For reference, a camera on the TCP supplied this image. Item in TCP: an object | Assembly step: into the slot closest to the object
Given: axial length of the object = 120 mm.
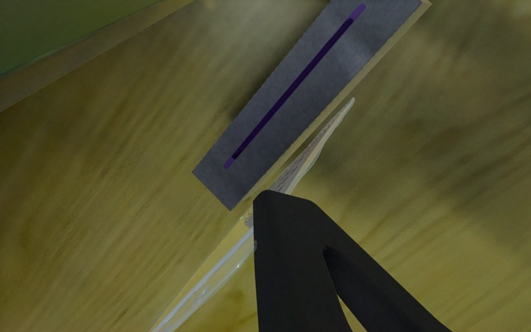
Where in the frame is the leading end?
(292, 163)
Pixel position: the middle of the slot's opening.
(287, 94)
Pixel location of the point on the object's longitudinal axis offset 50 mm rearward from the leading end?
(251, 216)
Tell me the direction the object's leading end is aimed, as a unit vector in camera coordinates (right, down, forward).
[0.31, -0.34, 0.89]
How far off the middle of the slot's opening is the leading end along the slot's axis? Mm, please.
4.5 mm
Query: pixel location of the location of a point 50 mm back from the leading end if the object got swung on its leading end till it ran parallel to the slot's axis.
(240, 205)
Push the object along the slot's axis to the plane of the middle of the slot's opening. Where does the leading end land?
(296, 160)
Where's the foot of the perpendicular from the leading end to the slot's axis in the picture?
(283, 96)
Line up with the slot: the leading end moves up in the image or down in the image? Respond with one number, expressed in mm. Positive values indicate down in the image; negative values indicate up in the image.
-26.9
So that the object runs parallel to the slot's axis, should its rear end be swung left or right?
left
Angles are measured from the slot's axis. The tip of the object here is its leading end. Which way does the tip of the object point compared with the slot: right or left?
Left
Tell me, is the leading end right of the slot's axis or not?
yes
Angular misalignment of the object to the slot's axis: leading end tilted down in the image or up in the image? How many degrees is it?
up, 4°
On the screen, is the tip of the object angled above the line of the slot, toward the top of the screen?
Yes
